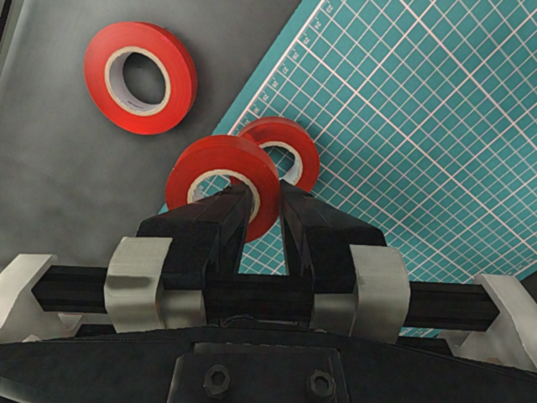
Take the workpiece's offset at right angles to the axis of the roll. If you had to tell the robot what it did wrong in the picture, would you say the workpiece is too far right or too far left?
I'd say it's too far left.
